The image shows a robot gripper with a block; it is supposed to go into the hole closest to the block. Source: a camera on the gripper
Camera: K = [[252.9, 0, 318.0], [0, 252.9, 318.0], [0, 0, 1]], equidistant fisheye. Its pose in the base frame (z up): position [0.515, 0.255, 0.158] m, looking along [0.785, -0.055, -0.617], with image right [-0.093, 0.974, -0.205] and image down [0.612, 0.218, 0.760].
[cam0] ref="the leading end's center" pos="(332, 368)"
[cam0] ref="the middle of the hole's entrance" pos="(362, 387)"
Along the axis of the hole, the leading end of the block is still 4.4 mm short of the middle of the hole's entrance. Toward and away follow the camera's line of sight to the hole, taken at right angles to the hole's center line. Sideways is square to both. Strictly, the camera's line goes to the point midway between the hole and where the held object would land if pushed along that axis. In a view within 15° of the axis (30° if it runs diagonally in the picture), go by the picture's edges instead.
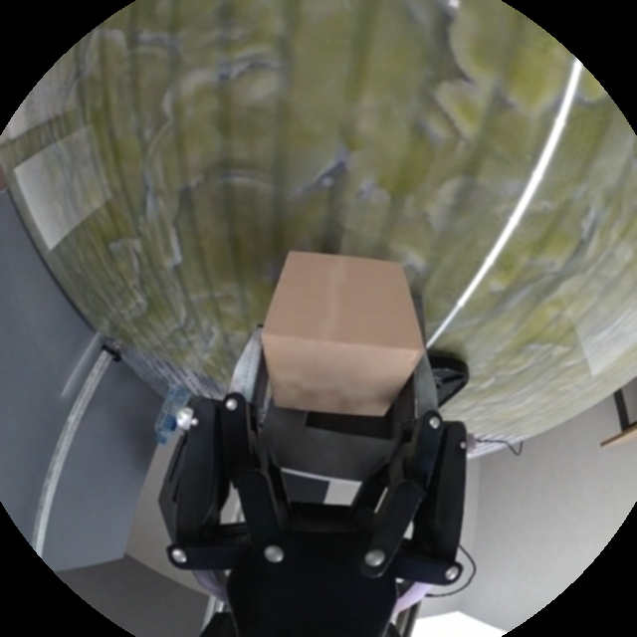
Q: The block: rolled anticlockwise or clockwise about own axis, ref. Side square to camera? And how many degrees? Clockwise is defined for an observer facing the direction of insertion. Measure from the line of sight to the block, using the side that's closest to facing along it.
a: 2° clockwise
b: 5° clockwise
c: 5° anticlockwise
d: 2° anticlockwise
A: c

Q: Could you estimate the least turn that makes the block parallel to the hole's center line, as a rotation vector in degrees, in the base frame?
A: [0, 6, -1]

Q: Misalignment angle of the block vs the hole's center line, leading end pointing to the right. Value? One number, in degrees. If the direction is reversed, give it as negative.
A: 2

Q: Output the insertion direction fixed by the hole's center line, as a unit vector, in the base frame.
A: [1.00, 0.04, 0.00]

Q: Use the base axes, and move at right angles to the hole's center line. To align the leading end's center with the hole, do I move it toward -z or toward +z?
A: +z

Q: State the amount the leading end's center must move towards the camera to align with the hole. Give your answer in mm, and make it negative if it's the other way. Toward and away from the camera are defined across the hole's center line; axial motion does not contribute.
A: 3

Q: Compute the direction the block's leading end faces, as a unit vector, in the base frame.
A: [0.99, 0.06, 0.10]

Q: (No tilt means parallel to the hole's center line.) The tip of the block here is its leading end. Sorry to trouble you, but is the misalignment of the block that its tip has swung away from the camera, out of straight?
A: No

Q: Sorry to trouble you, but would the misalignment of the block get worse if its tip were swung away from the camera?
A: No

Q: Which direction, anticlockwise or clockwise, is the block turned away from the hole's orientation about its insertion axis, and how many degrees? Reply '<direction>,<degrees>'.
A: anticlockwise,6

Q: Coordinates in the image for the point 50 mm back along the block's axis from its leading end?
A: (343, 308)

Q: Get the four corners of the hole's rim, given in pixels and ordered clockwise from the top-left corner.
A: (322, 337), (410, 353), (408, 441), (301, 425)

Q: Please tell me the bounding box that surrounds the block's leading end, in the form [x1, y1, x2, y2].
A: [274, 327, 383, 416]

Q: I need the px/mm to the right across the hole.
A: 1.6

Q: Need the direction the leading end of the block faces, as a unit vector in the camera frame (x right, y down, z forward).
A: [-0.06, 0.70, 0.71]

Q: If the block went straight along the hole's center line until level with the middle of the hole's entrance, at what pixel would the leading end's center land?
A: (332, 371)
